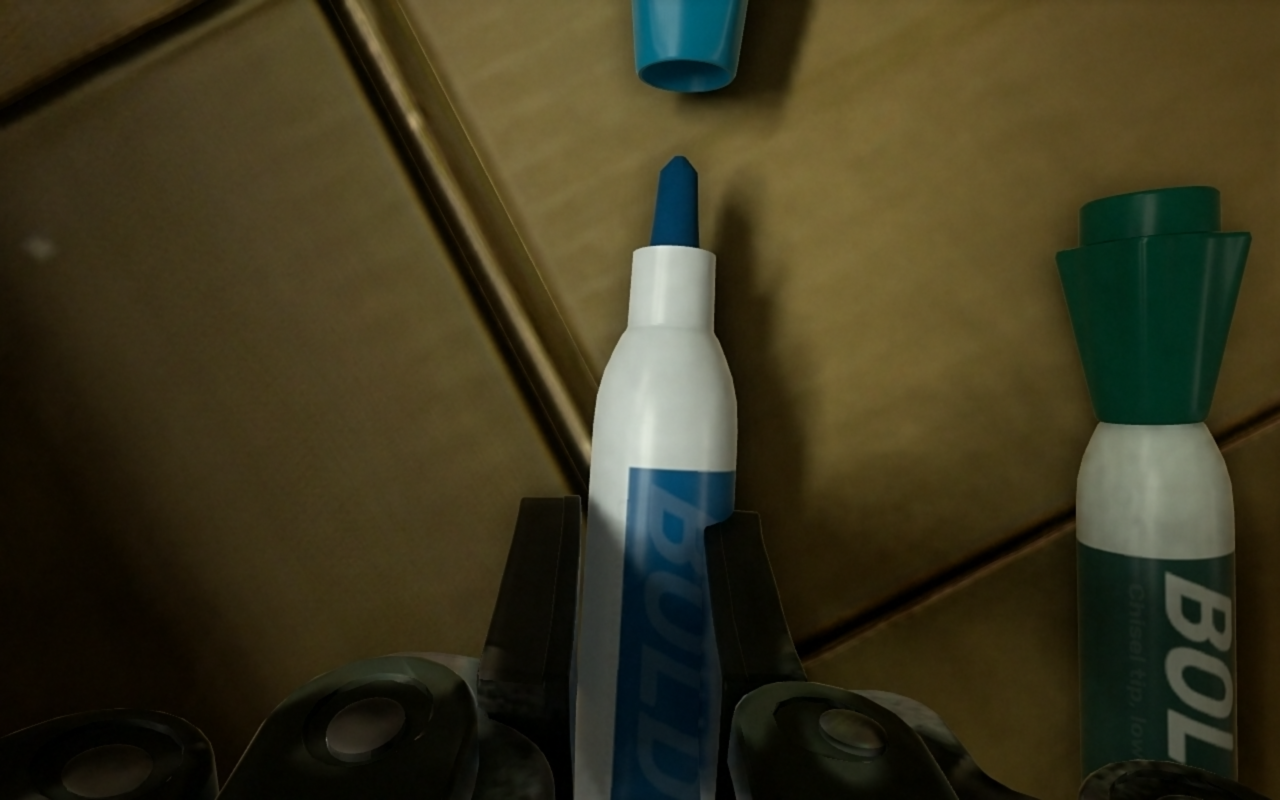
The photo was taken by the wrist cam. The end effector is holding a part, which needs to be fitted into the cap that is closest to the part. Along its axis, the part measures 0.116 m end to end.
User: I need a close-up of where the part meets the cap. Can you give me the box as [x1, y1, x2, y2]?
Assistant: [510, 0, 1040, 530]
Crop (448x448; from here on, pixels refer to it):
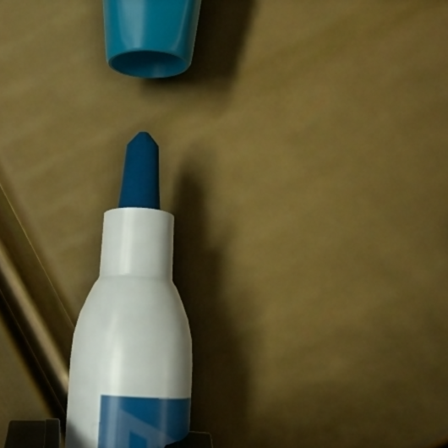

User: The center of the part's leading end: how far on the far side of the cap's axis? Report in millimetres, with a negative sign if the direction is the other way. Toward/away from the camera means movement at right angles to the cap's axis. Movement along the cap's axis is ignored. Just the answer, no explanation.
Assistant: -2.3

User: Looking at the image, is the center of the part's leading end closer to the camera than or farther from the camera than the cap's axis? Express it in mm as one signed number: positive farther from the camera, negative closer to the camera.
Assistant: -2.3

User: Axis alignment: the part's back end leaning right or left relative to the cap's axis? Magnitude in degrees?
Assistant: 0°

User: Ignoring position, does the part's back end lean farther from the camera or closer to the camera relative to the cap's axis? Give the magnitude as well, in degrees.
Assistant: Closer, 6°

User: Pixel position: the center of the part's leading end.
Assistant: (143,133)

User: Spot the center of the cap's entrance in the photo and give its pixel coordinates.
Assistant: (148,64)

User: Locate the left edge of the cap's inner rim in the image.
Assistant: (110,63)

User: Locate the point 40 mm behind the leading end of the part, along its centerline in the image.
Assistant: (128,411)

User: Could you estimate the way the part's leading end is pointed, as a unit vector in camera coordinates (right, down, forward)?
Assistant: [0.05, -1.00, 0.03]

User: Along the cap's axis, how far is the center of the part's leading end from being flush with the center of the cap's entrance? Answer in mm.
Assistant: 10.4 mm

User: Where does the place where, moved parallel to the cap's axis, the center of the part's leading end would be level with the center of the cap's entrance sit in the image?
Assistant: (147,59)

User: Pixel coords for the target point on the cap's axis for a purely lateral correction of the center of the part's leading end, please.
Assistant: (144,137)

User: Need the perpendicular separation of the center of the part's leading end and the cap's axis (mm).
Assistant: 2.3 mm
